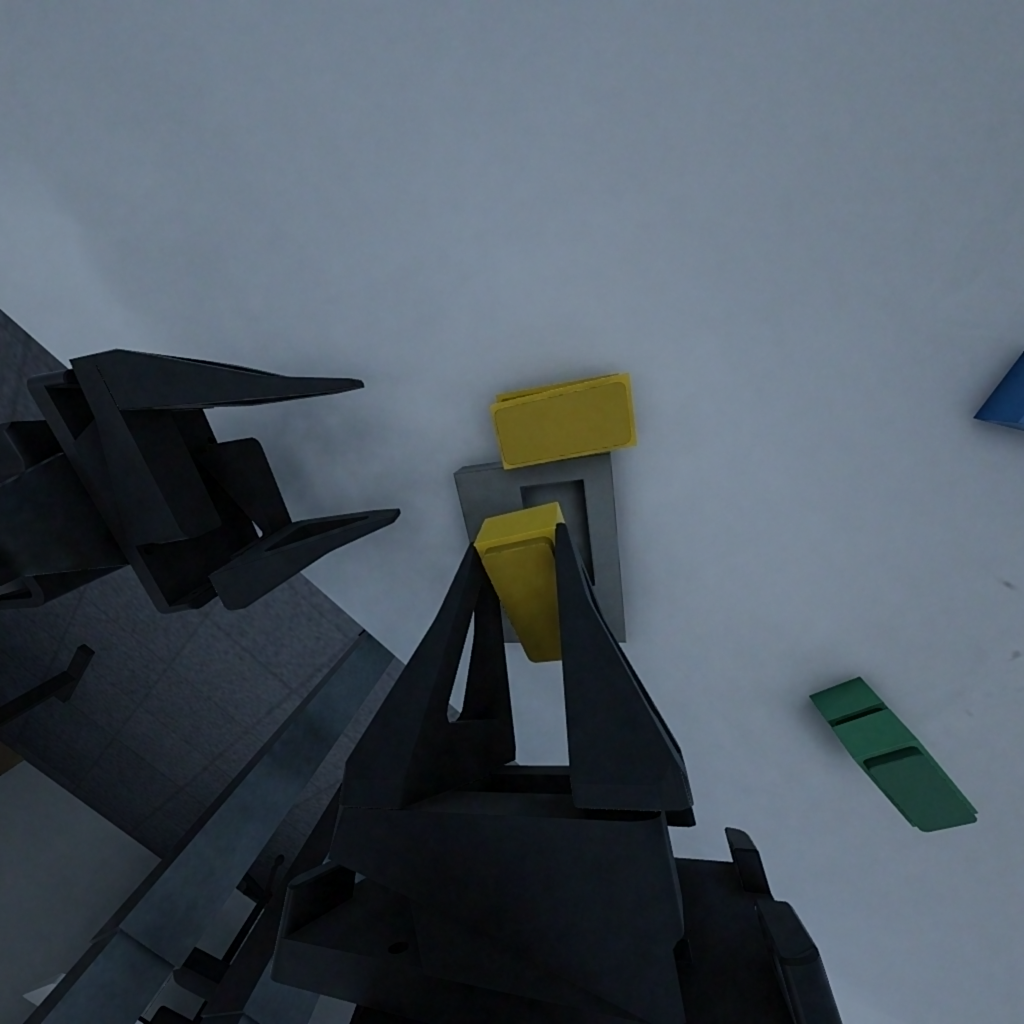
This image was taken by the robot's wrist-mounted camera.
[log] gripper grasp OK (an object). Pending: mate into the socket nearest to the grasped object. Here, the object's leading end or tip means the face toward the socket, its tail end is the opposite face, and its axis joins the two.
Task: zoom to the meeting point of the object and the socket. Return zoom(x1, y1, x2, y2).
zoom(400, 380, 700, 680)
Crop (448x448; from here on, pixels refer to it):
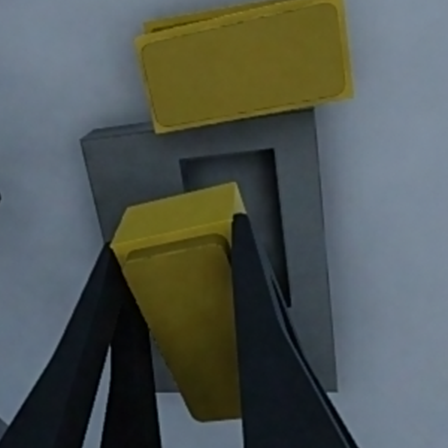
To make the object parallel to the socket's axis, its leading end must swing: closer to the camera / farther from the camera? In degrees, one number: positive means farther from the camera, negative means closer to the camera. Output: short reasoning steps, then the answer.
If it were straight, the object would be seen about 31° from end-on
It's seen about 39° from end-on
Its tail end leans 39 - 31 = 8° farther from the camera, so its leading end points closer to the camera
Final answer: 8
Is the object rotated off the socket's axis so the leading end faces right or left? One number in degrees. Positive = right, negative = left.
-3
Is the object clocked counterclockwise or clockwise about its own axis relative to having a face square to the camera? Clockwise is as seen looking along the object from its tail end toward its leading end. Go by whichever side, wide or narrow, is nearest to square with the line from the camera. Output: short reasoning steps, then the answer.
Across its leading end, its midline runs from (165, 294) to (267, 275)
Square to the camera, that would run from (162, 277) to (268, 293)
So it's rolled about 23° counterclockwise
Final answer: counterclockwise
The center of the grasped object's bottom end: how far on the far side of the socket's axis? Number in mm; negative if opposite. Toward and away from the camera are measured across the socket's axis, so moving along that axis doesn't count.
-8.6
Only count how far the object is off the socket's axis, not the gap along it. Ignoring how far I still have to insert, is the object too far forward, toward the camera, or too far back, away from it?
It's too far forward.
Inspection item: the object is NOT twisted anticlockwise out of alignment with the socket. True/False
False
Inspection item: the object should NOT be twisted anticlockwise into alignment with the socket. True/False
True
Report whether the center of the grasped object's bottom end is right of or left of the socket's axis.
left
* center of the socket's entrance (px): (236, 235)
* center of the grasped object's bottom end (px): (214, 285)
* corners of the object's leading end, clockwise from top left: (126, 207), (235, 181), (293, 355), (197, 367)
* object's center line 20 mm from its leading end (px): (208, 333)
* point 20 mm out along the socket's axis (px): (232, 258)
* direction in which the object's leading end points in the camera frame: [0.16, -0.49, 0.86]
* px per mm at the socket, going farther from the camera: 2.3
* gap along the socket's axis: 55.5 mm
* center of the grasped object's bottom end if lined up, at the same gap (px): (223, 312)
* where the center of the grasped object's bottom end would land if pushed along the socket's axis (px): (230, 214)
